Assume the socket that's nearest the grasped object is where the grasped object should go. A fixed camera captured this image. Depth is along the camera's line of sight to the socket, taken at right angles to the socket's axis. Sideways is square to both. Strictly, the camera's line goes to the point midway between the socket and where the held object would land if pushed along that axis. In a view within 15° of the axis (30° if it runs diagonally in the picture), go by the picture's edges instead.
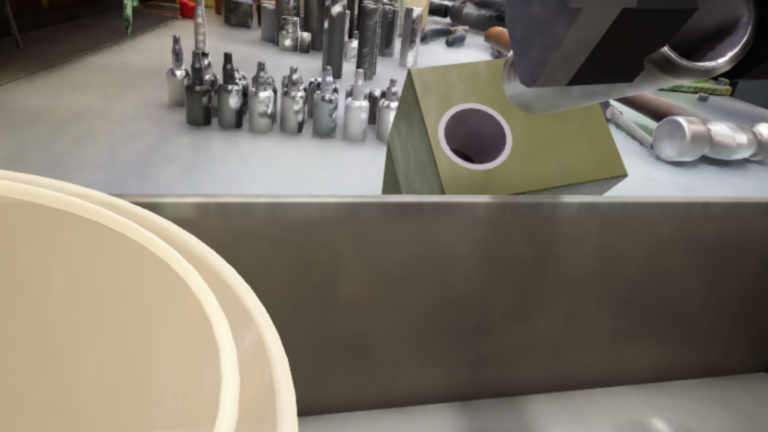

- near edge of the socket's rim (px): [460, 159]
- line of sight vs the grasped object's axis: 26.5°
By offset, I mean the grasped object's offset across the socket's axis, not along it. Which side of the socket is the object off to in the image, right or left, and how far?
Right, 5.2 mm
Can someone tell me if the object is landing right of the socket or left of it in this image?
It's landing right of it.
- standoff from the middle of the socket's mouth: 41.4 mm
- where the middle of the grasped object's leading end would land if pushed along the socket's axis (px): [480, 159]
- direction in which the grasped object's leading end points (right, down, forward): [-0.16, -0.08, 0.98]
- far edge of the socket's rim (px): [490, 113]
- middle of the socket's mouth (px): [475, 135]
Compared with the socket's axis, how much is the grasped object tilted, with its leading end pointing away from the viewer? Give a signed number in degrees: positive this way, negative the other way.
20.4
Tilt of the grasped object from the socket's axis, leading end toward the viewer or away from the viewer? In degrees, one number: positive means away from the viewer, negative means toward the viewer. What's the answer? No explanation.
20.4
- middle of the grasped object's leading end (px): [537, 77]
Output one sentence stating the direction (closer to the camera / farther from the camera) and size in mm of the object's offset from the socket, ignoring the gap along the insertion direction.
The object is 5.9 mm closer to the camera.
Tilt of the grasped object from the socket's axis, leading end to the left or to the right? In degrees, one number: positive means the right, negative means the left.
-14.7
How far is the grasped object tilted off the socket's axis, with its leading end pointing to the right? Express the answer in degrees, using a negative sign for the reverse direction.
-14.7
